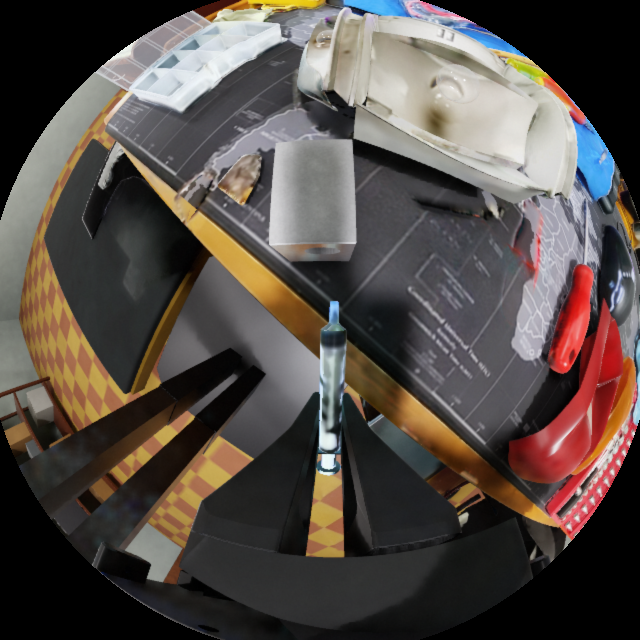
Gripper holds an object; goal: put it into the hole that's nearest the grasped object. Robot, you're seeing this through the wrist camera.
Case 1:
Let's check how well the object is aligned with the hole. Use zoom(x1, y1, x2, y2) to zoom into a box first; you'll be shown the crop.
zoom(240, 200, 470, 430)
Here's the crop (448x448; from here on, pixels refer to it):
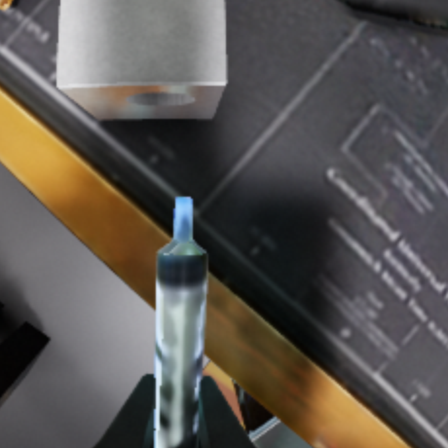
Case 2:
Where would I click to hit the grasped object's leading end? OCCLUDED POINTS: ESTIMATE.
(183, 196)
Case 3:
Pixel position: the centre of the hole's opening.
(160, 99)
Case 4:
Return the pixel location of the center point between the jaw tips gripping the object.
(177, 392)
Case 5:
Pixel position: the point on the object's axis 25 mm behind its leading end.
(180, 309)
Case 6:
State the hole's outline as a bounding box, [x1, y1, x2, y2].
[125, 92, 195, 106]
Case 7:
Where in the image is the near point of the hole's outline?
(159, 92)
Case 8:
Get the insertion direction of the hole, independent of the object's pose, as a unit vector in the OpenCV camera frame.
[0.01, -1.00, -0.10]
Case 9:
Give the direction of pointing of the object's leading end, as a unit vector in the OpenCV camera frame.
[0.02, -0.99, -0.10]
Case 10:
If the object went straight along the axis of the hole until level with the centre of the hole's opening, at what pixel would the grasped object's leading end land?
(184, 99)
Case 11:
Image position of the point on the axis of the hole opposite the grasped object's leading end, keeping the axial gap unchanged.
(160, 196)
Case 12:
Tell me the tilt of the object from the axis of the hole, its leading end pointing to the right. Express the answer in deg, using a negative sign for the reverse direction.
1
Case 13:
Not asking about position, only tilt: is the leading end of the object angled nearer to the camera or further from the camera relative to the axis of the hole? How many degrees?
0 degrees
